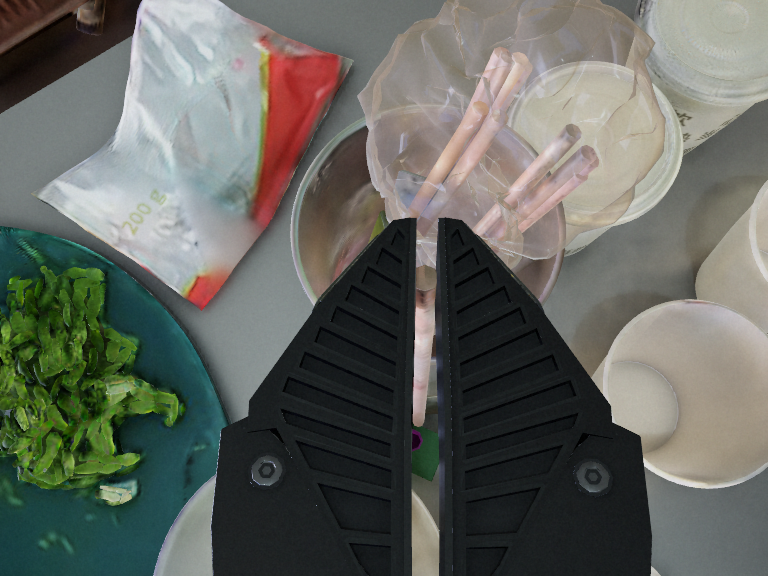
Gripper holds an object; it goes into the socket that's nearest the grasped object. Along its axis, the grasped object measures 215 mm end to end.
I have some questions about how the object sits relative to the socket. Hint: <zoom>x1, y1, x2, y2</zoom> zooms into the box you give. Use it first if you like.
<zoom>360, 370, 460, 470</zoom>
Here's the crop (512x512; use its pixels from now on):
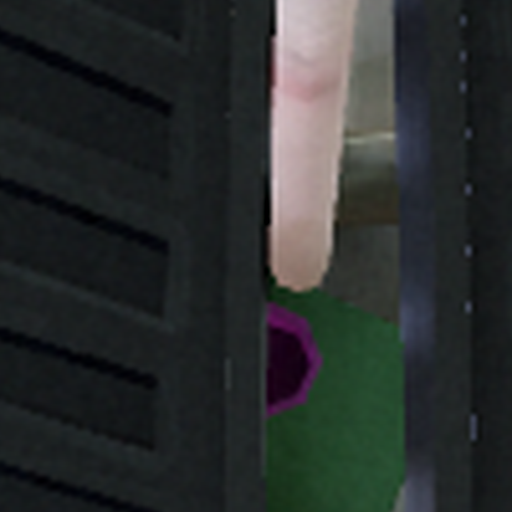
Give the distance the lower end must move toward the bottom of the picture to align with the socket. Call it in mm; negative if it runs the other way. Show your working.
Lower end at [298, 262], socket at [264, 359]
Gap along the axis ≈ 6.3 mm
Pushed straight in, it lands at [299, 266]
Its miss has a component of 92.4 px toward the top of the picture
Scale that way ≈ 10.44 px/mm
Offset = 92.4 / 10.44 = 8.9 mm
Answer: +8.9
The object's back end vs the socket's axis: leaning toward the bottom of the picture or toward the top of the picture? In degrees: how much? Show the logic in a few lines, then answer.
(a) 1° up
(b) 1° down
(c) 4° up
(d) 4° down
Lower end at [298, 262]
50 mm back along its center line: [302, 183]
If it were straight, that would be at [296, 224]
The difference has a component of 40.9 px toward the top of the picture
At about 12.24 px/mm, that's 40.9 / 12.24 = 3.3 mm
Its back end leans asin(3.3 / 50) = 4° that way, so its lower end points toward the bottom of the picture
Answer: c
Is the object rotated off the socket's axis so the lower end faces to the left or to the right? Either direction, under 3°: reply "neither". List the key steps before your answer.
Lower end at [298, 262]
50 mm back along its center line: [302, 183]
If it were straight, that would be at [296, 224]
The difference has a component of 6.1 px to the right
At about 12.1 px/mm, that's 6.1 / 12.1 = 0.5 mm
Its back end leans asin(0.5 / 50) = 1° that way, so its lower end points to the left
Answer: neither
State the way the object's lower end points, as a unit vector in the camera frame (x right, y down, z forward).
[0.04, 0.31, 0.95]
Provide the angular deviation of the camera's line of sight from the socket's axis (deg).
2°
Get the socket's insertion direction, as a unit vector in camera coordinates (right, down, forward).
[0.05, 0.25, 0.97]
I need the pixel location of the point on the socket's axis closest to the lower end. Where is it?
[263, 357]
